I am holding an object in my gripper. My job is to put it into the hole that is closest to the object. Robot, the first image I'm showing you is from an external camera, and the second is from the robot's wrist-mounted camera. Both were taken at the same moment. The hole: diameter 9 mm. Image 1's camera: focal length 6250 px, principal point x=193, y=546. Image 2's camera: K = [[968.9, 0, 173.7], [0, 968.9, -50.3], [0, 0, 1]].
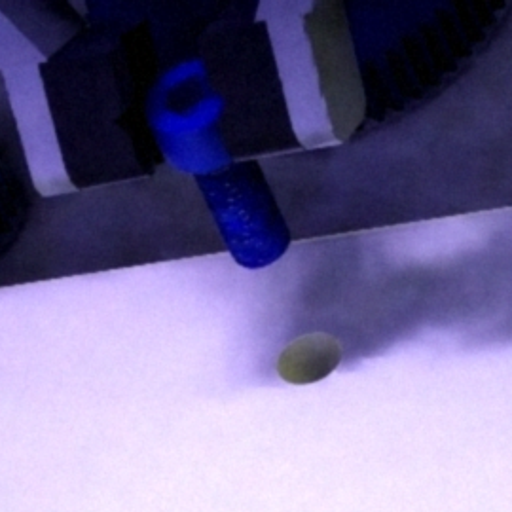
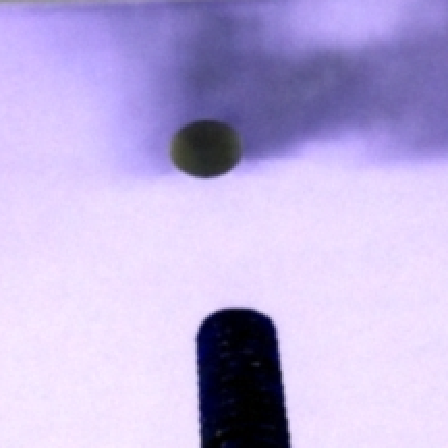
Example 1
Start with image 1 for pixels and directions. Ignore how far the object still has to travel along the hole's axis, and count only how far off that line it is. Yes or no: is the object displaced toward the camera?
Yes

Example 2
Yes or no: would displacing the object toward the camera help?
No
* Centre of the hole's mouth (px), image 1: x=309, y=358
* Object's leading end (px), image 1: x=261, y=245
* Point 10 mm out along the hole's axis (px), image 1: x=285, y=307
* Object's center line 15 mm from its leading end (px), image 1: x=223, y=167
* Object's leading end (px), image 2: x=236, y=331
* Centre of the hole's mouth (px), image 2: x=206, y=150
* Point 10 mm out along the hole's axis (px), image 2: x=210, y=208
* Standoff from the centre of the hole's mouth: 25 mm
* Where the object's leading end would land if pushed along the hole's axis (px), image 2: x=221, y=167
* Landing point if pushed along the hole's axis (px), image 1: x=320, y=371
